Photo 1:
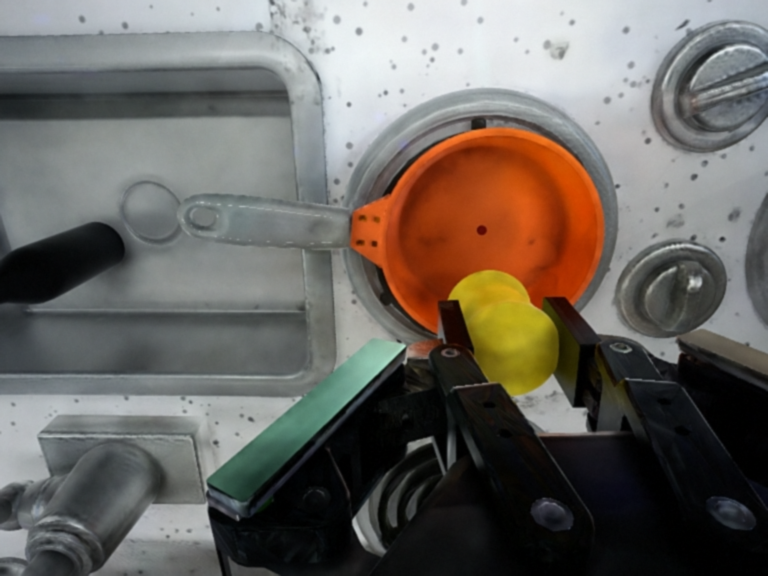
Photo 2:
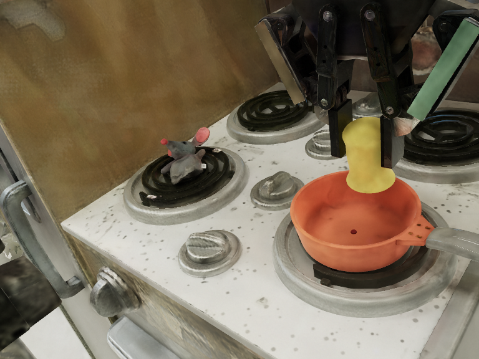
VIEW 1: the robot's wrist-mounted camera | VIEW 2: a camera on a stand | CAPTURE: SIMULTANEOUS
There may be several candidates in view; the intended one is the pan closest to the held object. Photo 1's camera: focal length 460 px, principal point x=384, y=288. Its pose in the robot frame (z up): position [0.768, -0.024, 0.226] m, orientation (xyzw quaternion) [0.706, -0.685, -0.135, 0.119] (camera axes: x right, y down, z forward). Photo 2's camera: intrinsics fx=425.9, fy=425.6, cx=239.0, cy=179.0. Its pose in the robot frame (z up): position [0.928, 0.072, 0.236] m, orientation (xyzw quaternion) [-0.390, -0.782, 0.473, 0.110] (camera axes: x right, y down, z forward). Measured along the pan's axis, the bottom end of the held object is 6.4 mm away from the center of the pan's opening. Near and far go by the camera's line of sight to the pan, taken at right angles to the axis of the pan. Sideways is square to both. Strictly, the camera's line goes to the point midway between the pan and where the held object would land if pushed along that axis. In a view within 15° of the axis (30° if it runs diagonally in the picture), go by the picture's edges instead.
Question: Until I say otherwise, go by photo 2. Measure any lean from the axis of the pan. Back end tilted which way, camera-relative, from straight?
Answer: Toward the camera.
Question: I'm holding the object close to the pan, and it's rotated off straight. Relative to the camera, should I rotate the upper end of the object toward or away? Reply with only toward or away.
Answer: away
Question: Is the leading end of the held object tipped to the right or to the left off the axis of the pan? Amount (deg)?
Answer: 2° right
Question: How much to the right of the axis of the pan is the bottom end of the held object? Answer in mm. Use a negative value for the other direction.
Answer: 13.2
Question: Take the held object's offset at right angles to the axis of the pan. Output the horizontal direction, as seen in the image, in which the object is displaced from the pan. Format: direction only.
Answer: right
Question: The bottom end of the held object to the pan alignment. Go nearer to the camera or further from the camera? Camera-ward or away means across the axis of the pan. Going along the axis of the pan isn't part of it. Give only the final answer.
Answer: nearer
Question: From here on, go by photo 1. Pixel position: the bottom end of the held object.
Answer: x=487, y=310
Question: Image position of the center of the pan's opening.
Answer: x=490, y=244
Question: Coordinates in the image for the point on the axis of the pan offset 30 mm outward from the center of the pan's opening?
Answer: x=506, y=267
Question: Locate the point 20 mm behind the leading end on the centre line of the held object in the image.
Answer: x=497, y=328
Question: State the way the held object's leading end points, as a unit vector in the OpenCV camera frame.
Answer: [0.04, -0.27, 0.96]
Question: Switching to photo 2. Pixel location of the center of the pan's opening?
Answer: x=352, y=205
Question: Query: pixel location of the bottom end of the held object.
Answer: x=370, y=178
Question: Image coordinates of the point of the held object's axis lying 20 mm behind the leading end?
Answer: x=368, y=156
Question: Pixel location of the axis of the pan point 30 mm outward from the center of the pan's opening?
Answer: x=350, y=169
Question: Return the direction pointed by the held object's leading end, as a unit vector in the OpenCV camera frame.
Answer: [0.24, 0.78, 0.58]
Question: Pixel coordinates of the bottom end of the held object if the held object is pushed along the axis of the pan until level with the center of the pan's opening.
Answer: x=370, y=185
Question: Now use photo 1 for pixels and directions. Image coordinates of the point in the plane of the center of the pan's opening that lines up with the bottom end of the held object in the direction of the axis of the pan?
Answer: x=484, y=304
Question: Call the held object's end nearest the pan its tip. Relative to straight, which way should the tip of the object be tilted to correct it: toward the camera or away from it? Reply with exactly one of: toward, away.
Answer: toward
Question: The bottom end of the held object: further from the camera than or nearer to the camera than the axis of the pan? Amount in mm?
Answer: 22.4 mm further
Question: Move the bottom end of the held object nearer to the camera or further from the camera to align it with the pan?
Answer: nearer
